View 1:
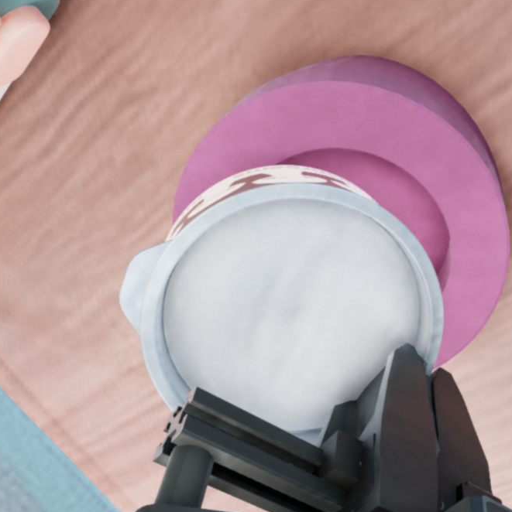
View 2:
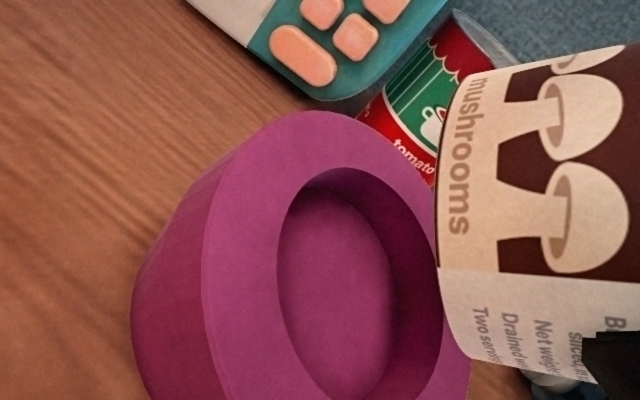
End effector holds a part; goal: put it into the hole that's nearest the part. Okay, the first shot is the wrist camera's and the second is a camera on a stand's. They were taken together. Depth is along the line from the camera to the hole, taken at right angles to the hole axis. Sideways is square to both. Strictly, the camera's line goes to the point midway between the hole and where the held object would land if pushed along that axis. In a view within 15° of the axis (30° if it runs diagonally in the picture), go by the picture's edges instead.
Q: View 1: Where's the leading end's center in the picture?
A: [289, 289]
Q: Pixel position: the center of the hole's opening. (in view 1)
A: [342, 255]
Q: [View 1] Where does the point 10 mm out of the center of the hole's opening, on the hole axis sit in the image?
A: [338, 269]
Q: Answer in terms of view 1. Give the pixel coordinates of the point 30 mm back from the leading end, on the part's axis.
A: [298, 329]
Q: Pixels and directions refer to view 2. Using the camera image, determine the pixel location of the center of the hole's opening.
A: [374, 281]
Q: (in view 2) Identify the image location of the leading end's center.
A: [481, 215]
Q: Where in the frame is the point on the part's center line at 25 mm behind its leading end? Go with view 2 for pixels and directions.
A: [607, 214]
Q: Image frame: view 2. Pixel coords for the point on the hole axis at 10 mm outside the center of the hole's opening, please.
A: [402, 275]
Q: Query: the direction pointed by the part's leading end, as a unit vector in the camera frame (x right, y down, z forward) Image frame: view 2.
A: [-0.81, 0.03, 0.59]
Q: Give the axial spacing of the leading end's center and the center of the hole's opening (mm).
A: 33.0 mm
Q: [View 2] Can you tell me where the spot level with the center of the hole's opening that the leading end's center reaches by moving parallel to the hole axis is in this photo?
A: [377, 244]
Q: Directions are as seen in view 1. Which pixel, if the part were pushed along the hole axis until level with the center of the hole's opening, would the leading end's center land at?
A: [308, 239]
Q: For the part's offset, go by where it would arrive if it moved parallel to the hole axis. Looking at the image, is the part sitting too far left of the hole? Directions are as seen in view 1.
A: Yes
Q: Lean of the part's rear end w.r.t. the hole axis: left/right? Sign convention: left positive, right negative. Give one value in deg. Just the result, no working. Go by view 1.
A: -10.6
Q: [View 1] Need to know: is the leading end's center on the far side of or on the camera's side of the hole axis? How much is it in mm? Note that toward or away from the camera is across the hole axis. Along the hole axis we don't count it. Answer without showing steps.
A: camera's side, 1.6 mm
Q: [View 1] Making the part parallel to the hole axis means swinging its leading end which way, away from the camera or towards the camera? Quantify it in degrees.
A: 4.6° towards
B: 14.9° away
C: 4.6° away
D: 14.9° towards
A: D
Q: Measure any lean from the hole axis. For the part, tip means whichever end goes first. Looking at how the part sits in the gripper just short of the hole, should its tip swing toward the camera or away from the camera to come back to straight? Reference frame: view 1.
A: Its tip should swing 14.9° toward the camera.
